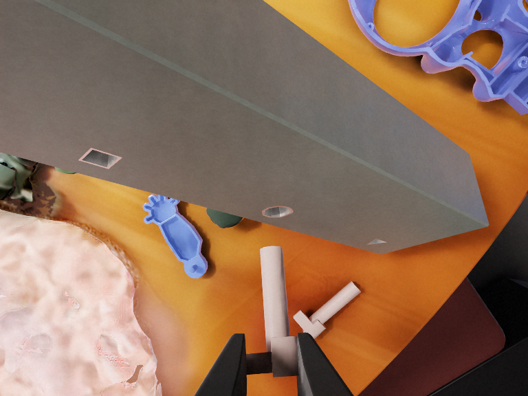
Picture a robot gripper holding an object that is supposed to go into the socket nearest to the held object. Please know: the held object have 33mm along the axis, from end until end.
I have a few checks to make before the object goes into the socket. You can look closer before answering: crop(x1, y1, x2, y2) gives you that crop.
crop(180, 170, 370, 360)
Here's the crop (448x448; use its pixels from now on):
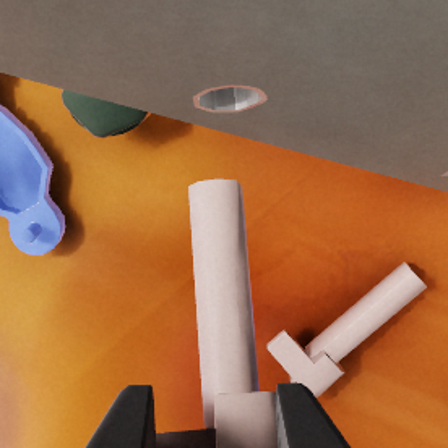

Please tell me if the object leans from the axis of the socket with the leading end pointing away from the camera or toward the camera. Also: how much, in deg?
toward, 0.2°

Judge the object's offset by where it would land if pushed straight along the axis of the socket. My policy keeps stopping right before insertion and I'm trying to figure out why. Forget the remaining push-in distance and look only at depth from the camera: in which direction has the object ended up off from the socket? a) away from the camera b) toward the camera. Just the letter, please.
b

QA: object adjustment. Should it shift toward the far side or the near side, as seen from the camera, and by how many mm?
Far side, 3.6 mm

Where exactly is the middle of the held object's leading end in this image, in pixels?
(214, 186)

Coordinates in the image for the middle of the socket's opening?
(229, 99)

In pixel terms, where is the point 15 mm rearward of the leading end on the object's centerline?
(224, 316)

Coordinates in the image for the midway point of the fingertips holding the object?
(215, 428)

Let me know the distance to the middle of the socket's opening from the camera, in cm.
12.3 cm

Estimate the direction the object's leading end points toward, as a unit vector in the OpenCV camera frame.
[-0.06, -0.92, 0.39]

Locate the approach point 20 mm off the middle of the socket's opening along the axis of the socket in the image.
(240, 257)

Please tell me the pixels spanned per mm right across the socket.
8.0

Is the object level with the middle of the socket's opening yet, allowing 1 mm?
no

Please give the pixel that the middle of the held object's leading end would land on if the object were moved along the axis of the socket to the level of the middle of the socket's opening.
(209, 90)

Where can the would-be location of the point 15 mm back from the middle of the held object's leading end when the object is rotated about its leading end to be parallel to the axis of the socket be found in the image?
(222, 316)
